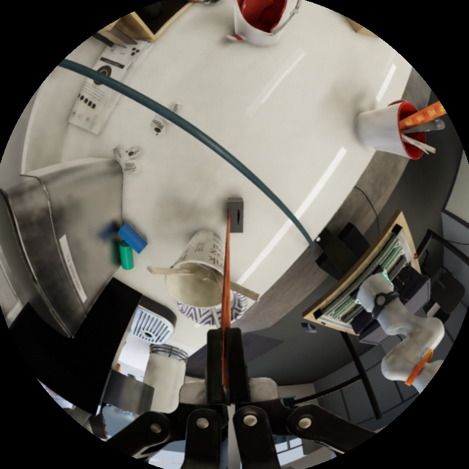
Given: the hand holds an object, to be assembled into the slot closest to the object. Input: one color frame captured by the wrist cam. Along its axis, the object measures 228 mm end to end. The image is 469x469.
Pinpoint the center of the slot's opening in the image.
[238, 217]
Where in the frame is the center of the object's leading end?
[228, 216]
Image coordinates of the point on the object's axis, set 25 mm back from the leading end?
[228, 222]
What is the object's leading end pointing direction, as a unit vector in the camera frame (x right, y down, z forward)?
[-0.02, -0.42, 0.91]
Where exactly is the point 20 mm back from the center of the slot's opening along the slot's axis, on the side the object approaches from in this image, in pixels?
[239, 222]
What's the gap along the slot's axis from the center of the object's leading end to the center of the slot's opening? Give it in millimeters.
Unclear at this size: probably 0 to 25 mm. A closer look would settle it.
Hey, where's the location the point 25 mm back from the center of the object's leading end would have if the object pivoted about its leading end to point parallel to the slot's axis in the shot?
[228, 222]
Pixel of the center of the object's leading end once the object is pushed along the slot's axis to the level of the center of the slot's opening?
[228, 216]
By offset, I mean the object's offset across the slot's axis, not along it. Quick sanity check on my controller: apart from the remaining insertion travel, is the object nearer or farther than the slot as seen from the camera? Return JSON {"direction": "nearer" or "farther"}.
{"direction": "nearer"}
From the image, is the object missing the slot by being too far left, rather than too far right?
Yes
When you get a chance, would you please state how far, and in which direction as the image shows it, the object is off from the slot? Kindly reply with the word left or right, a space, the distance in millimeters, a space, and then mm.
left 15.0 mm
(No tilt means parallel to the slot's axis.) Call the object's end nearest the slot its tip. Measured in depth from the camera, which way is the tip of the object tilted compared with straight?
Away from the camera
